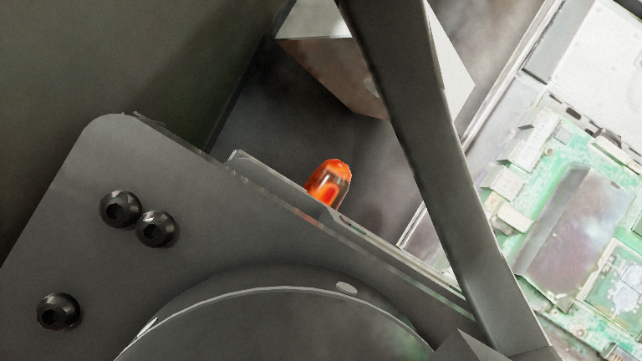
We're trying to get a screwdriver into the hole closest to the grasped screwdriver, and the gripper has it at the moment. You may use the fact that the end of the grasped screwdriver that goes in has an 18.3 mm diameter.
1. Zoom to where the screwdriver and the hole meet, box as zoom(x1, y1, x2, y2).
zoom(260, 30, 460, 230)
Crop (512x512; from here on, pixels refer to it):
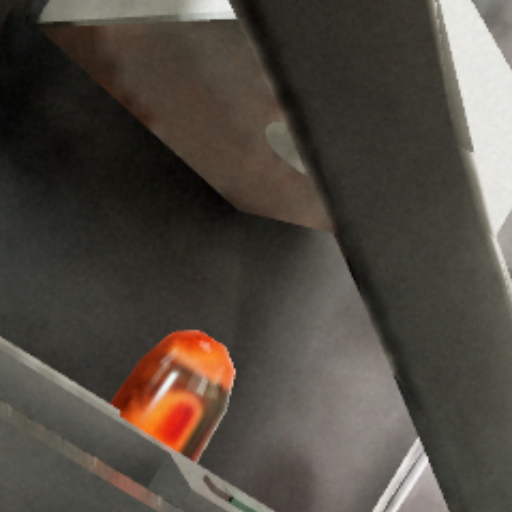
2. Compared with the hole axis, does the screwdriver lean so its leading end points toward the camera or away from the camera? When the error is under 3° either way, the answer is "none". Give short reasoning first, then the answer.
If it were straight, the screwdriver would be seen about 85° from end-on
It's seen about 90° from end-on
Its back end leans 90 - 85 = 5° away from the camera, so its leading end points toward the camera
Final answer: toward
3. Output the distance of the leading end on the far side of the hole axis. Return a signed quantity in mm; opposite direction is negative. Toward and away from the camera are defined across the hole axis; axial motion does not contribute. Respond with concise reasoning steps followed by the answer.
Leading end at [212, 338], hole at [318, 159]
Gap along the axis ≈ 33.4 mm
Pushed straight in, it lands at [308, 176]
Its miss has a component of 19.8 px away from the camera
Scale that way ≈ 2.01 px/mm
Offset = 19.8 / 2.01 = 9.9 mm
Final answer: 9.9
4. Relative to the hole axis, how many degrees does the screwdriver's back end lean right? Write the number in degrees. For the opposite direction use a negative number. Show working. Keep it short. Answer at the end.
Leading end at [212, 338]
10 mm back along its center line: [182, 386]
If it were straight, that would be at [183, 387]
The difference has a component of 1.4 px left
At about 5.65 px/mm, that's 1.4 / 5.65 = 0.2 mm
Its back end leans asin(0.2 / 10) = 1° that way, so its leading end points right
Final answer: -1
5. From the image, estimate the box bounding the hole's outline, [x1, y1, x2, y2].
[265, 122, 373, 194]
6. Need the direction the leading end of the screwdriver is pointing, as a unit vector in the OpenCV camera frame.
[0.53, -0.84, -0.09]
